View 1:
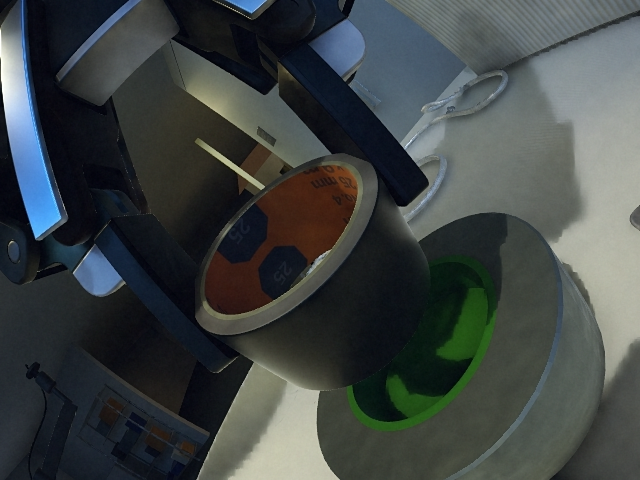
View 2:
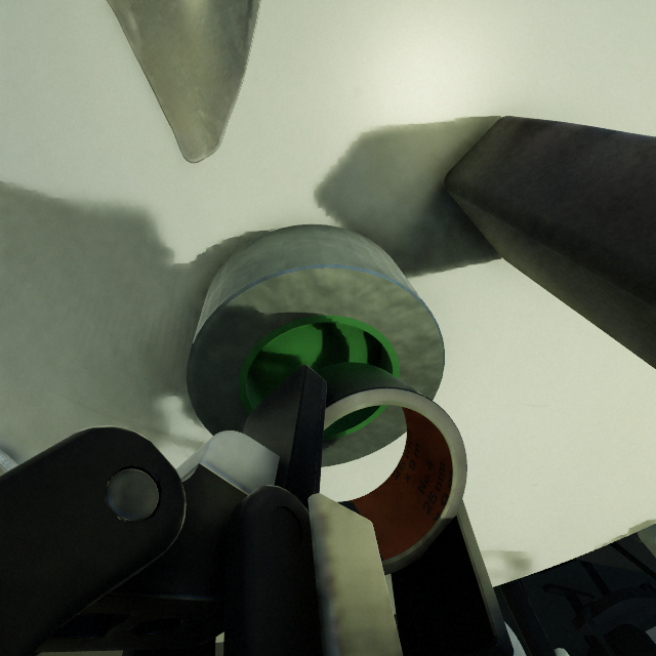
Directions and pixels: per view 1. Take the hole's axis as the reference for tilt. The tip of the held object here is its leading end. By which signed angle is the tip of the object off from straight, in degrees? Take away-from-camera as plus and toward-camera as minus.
+23.1°
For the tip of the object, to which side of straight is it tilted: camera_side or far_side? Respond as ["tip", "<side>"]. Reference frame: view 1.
["tip", "far_side"]
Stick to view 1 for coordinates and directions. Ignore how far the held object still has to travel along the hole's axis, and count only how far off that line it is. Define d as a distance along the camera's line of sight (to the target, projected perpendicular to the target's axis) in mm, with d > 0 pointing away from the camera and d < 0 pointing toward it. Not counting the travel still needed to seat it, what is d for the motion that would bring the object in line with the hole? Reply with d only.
3
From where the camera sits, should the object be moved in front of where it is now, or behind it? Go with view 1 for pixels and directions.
behind
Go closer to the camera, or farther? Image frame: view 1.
Farther.
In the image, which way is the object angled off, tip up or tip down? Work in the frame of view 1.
Tip down
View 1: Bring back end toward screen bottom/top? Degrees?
Toward screen bottom, 8.3°
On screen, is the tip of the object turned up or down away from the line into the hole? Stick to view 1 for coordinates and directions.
down
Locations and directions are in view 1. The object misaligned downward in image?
Yes
